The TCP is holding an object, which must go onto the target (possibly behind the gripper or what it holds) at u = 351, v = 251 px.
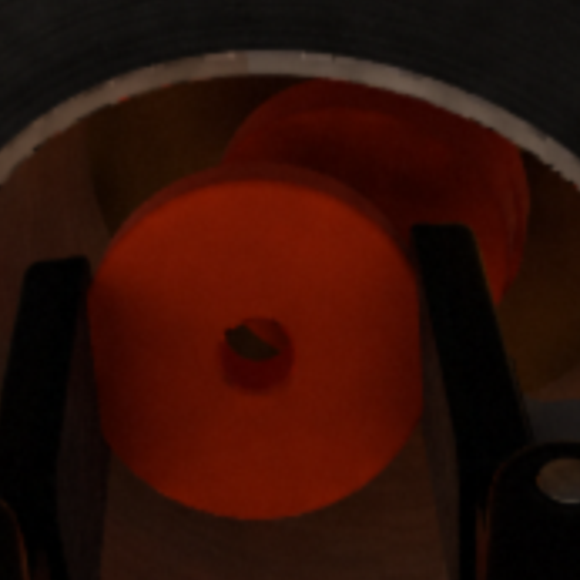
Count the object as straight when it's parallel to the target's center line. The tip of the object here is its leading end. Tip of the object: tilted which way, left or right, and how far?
6.4° to the left
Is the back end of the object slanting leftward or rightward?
It slants rightward.
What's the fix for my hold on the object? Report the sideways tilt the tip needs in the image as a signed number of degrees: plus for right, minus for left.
6.4°
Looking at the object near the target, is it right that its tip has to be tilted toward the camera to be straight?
Yes
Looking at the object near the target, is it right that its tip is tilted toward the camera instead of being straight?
No
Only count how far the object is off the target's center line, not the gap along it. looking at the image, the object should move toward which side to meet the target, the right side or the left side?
the right side
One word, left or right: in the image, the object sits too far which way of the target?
left
